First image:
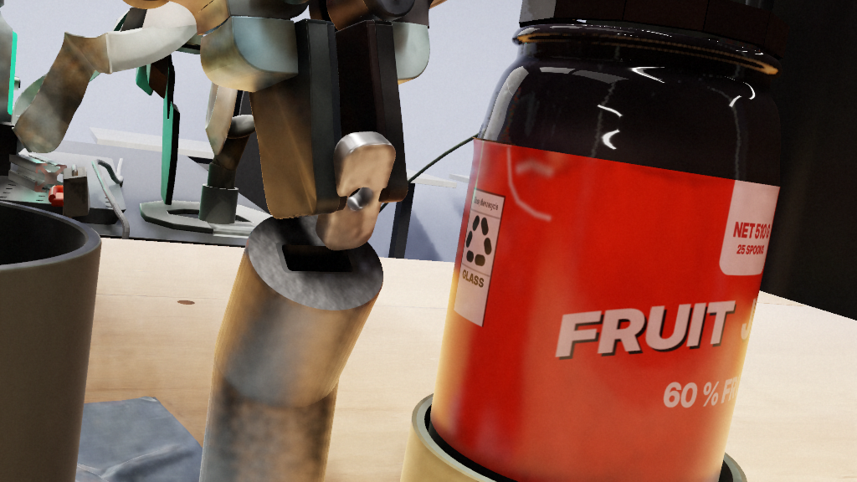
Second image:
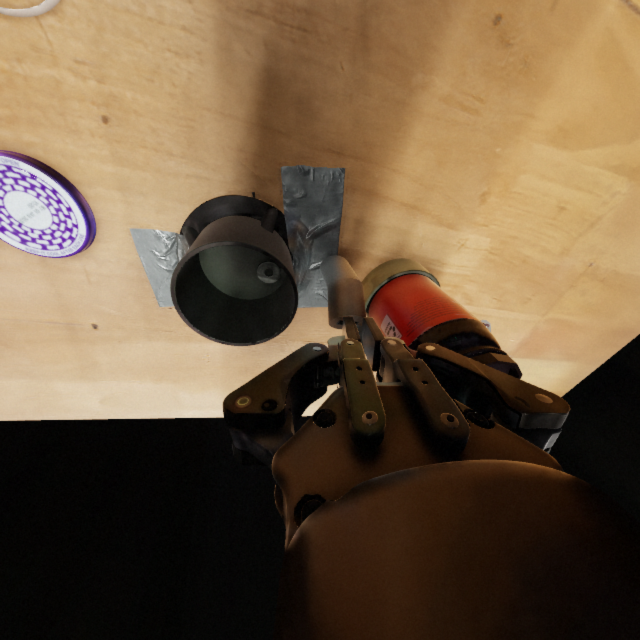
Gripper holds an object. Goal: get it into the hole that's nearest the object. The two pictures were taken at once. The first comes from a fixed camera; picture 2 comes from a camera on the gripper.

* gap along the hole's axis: 2.4 mm
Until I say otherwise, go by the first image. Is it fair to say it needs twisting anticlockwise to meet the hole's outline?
No
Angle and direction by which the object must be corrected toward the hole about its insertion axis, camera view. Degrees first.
12.0° clockwise
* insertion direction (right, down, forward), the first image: [-0.36, 0.72, 0.59]
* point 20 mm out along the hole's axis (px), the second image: [349, 348]
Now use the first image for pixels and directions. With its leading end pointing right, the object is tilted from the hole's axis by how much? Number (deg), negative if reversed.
+5.6
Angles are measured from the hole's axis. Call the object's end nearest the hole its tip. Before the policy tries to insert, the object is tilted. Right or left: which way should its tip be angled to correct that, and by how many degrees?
Left, 5.6 degrees
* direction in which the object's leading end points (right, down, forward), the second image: [0.00, -0.87, 0.50]
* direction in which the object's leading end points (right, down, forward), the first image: [-0.28, 0.80, 0.53]
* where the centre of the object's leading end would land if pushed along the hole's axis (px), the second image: [354, 322]
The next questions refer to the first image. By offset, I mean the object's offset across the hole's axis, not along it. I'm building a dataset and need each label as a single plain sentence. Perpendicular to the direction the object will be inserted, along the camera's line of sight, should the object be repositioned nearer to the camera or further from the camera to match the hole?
It should be repositioned nearer to the camera.
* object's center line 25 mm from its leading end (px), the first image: [369, 139]
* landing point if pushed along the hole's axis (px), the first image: [337, 251]
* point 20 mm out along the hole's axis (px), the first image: [346, 184]
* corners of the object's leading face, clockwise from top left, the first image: [314, 239], [354, 233], [366, 247], [325, 253]
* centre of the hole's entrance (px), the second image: [347, 323]
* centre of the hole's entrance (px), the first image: [317, 258]
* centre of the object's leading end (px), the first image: [340, 243]
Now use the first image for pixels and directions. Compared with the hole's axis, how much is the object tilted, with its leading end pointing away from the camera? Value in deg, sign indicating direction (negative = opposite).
-5.0
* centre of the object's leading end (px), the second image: [354, 325]
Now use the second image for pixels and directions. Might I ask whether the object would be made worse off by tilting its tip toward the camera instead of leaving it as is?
No
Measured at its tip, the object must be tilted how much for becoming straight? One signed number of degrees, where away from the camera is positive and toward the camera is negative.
-7.5°
